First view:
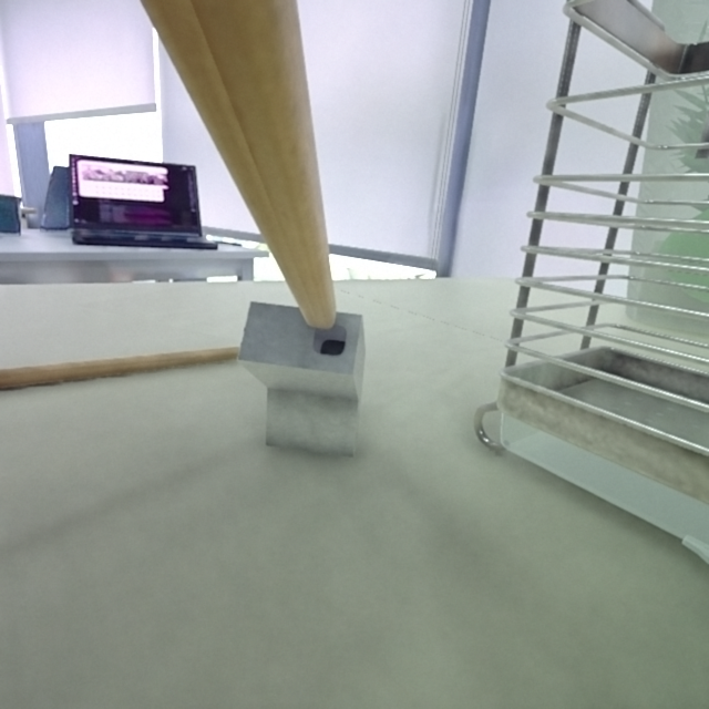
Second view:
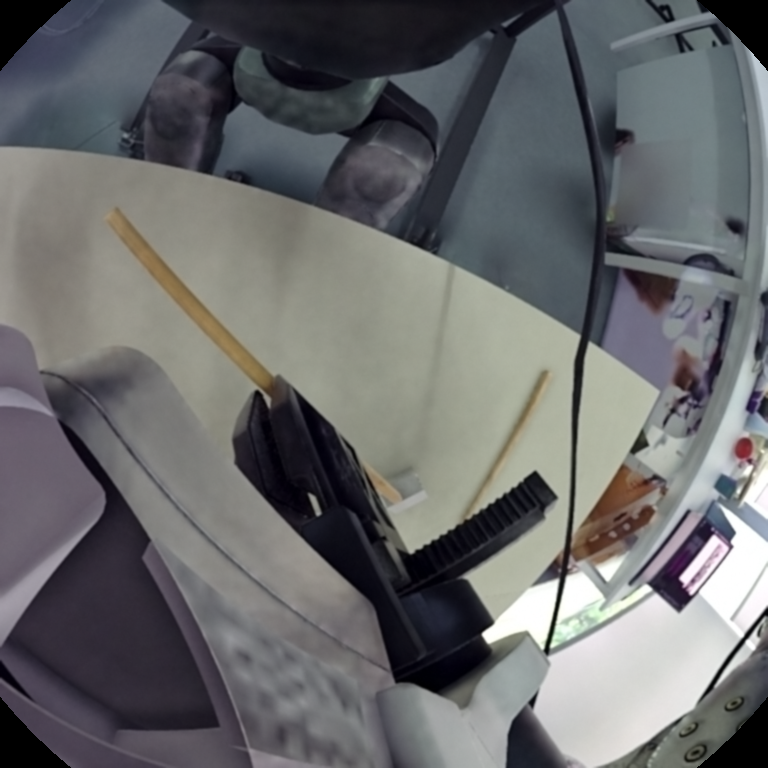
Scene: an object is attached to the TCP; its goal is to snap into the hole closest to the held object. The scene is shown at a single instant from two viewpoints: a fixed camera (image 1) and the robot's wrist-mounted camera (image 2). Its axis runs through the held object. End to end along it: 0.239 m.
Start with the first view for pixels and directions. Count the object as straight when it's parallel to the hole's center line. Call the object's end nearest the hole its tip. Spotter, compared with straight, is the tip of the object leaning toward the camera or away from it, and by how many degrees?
Away from the camera, 10°
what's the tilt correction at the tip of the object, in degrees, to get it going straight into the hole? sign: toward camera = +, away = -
+10°
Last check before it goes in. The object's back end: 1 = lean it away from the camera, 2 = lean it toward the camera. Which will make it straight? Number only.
1
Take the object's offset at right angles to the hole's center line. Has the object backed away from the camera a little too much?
Yes
